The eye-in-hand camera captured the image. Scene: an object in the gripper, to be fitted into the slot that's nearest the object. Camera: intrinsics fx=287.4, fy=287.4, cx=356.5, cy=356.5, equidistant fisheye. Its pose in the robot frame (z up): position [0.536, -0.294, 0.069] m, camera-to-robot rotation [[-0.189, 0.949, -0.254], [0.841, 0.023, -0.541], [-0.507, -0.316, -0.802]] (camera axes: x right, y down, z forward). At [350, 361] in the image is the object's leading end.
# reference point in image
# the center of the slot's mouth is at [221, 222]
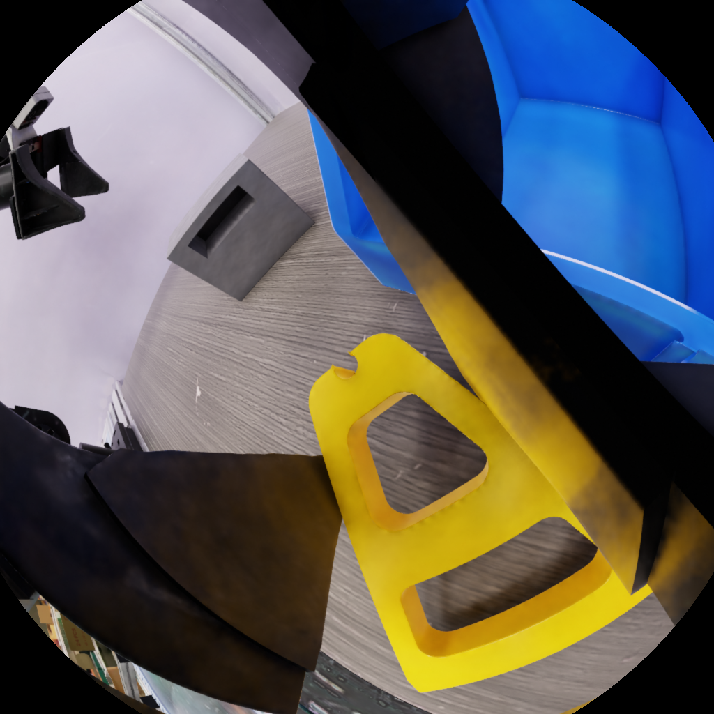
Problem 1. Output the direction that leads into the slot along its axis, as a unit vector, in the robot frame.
[-0.70, -0.71, 0.00]
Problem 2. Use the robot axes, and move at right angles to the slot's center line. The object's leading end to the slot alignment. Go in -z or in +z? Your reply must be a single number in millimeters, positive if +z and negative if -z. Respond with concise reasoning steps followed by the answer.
Move right ≈ -24.4 mm, along [-0.65, 0.64, -0.42]
Move away from the camera ≈ -3.1 mm, along [0.30, -0.30, -0.91]
z: -24.4 × -0.42 + -3.1 × -0.91 = 13.1 mm
Answer: +13.1
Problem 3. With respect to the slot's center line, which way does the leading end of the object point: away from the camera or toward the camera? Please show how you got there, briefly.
If it were straight, the object would be seen about 56° from end-on
It's seen about 69° from end-on
Its rear end leans 69 - 56 = 13° away from the camera, so its leading end points toward the camera
Answer: toward
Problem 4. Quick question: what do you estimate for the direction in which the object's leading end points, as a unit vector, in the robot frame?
[-0.73, -0.65, 0.21]
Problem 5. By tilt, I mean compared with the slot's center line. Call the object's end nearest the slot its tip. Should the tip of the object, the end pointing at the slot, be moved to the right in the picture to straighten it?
Yes
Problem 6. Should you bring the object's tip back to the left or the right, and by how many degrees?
The right, 2°
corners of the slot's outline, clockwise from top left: [238, 184], [257, 201], [207, 258], [187, 245]
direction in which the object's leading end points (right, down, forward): [-0.51, -0.78, 0.37]
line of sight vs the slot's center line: 19 deg
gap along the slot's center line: 156.1 mm
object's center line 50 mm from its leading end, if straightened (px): [442, 498]
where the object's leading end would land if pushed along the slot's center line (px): [253, 211]
